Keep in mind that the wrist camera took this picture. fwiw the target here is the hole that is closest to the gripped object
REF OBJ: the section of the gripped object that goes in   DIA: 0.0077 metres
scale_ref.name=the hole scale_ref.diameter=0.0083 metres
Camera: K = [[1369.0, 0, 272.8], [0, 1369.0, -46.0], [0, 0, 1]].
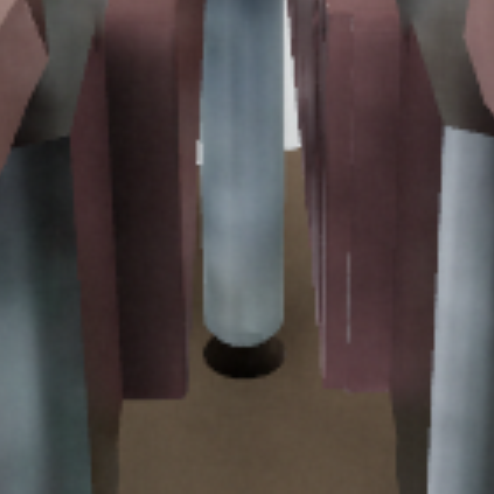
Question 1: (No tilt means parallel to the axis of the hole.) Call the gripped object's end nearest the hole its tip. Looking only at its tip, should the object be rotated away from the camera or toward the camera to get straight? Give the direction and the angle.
Toward the camera, 4°
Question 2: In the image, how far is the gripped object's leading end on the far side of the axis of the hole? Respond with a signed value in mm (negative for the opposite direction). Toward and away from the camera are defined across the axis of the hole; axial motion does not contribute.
-2
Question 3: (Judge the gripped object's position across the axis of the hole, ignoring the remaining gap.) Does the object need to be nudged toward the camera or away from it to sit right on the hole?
Away from it
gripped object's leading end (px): [244, 325]
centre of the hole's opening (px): [244, 352]
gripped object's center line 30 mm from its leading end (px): [241, 58]
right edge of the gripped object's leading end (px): [283, 325]
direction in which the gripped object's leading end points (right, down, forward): [0.00, 0.91, 0.42]
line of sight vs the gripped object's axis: 50°
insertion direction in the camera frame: [-0.01, 0.94, 0.35]
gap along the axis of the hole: 5 mm
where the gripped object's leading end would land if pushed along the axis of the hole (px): [244, 368]
